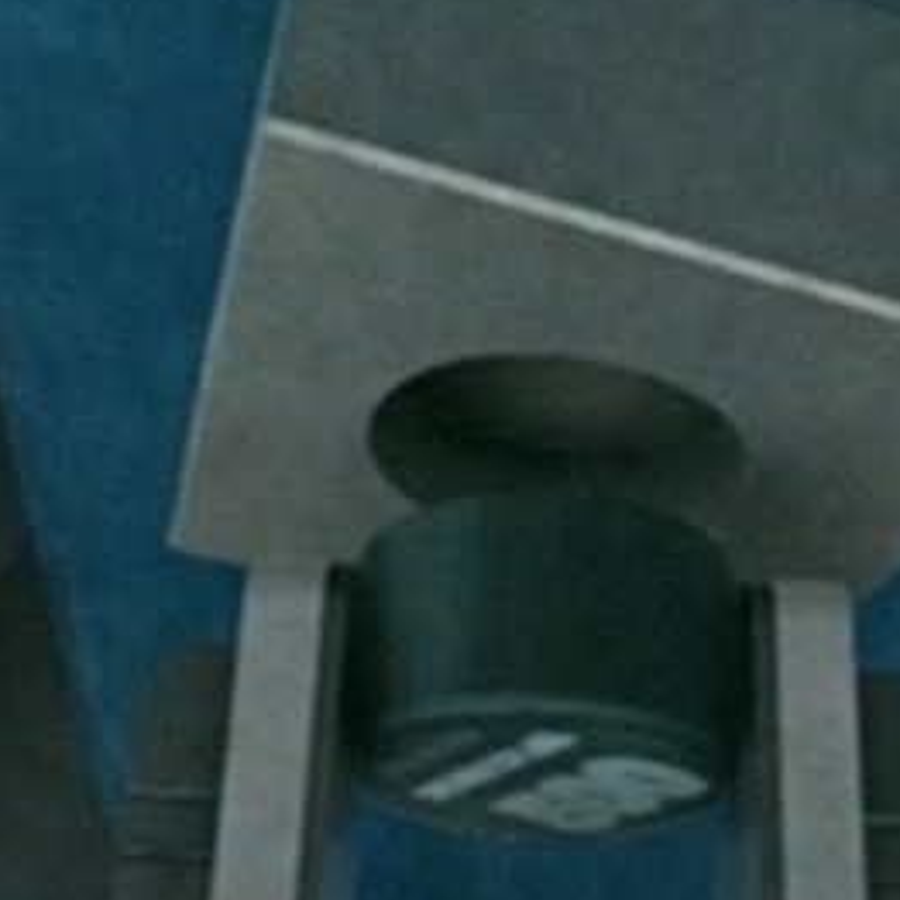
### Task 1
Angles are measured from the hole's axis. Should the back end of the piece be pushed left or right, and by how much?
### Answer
Left, 4°
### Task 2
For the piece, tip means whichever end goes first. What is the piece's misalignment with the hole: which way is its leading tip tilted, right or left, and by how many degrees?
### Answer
Left, 4 degrees
